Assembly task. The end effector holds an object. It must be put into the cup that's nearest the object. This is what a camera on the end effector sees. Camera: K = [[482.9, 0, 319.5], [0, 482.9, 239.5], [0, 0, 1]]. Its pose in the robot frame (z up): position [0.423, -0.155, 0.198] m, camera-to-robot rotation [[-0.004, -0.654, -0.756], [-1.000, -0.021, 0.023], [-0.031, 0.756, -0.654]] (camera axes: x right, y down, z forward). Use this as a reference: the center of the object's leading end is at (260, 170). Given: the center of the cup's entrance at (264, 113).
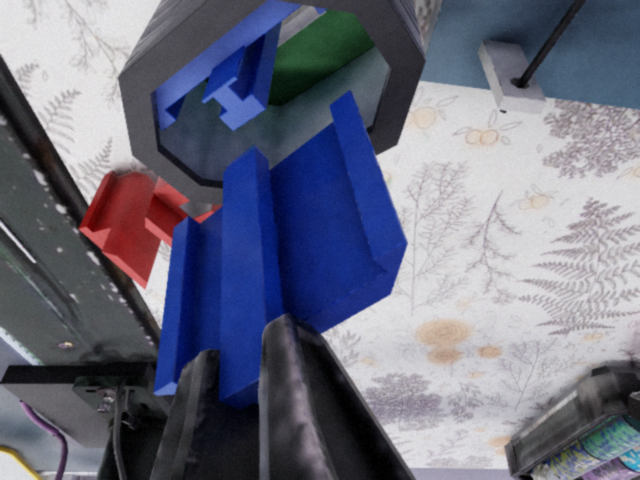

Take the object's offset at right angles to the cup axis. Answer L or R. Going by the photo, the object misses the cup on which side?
R

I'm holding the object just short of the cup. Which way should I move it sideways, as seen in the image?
Left.

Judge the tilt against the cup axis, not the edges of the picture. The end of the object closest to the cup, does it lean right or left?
It leans left.

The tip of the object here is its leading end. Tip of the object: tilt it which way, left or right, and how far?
8° to the right

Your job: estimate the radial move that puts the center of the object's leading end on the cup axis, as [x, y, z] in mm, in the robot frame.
[11.6, -0.7, 0.0]

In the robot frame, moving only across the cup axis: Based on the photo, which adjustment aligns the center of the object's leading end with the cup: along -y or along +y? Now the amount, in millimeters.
-y, 0.7 mm

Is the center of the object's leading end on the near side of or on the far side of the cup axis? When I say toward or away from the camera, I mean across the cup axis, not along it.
Far side

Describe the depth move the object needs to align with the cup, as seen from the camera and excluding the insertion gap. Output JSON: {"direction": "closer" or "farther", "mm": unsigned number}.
{"direction": "closer", "mm": 11.4}

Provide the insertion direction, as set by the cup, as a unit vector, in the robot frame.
[0.00, 0.00, -1.00]

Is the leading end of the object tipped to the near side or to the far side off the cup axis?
Far side

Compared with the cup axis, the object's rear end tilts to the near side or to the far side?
Near side
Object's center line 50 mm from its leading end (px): (270, 297)
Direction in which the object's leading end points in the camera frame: [-0.13, -0.70, 0.70]
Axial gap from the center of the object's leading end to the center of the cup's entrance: 13.2 mm
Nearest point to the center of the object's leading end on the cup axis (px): (259, 140)
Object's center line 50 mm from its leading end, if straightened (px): (237, 308)
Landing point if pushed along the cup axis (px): (265, 143)
